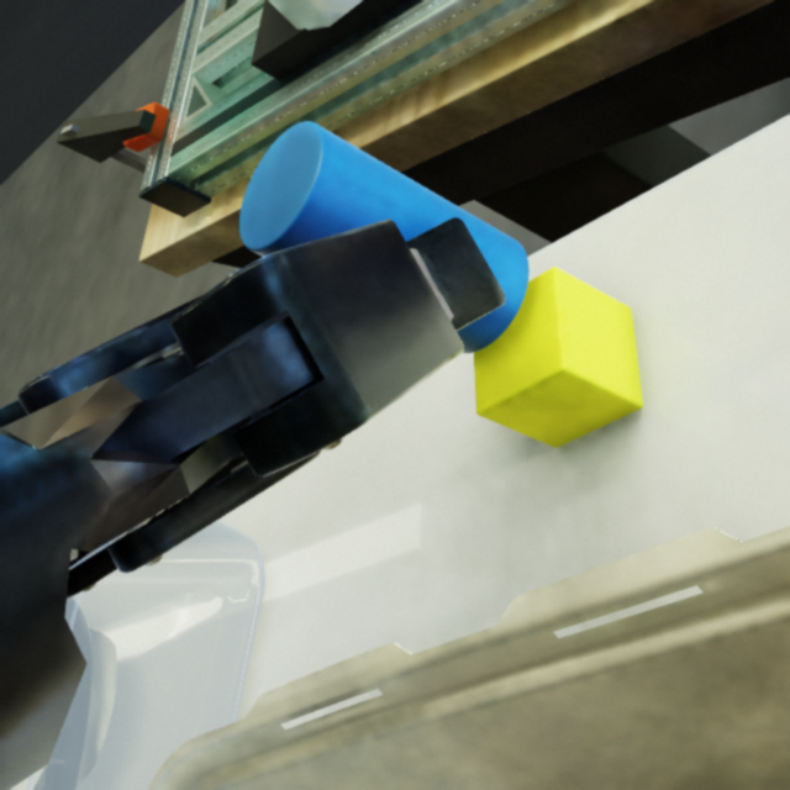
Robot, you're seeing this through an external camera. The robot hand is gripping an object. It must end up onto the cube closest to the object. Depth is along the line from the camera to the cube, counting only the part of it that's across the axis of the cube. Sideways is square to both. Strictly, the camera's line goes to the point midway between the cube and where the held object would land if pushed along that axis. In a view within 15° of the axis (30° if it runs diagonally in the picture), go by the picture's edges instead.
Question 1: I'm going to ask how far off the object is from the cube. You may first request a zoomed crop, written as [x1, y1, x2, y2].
[250, 130, 710, 590]
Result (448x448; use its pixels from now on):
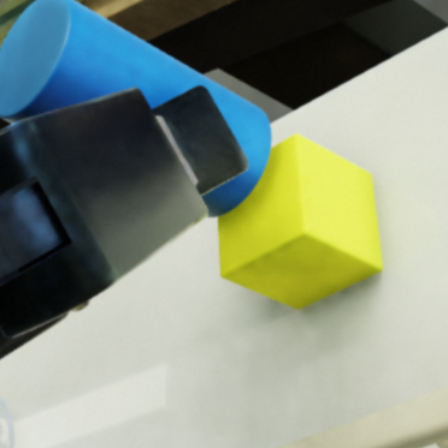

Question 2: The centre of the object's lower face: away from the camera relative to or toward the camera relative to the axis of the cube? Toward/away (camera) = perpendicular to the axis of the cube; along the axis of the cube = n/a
away

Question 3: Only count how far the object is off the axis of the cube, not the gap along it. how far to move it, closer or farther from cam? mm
closer, 14 mm

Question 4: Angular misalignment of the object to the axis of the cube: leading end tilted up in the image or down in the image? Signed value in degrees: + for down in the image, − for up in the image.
1

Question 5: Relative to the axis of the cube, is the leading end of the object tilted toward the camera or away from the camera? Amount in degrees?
toward, 1°
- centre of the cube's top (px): (257, 204)
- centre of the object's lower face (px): (228, 161)
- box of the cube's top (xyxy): [213, 129, 305, 278]
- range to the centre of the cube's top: 28.9 cm
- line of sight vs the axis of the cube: 51°
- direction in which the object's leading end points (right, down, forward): [0.76, 0.34, 0.56]
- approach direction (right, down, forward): [0.76, 0.32, 0.57]
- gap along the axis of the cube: 3 mm
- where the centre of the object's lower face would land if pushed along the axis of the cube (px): (237, 165)
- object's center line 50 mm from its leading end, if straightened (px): (67, 79)
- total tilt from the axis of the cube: 1°
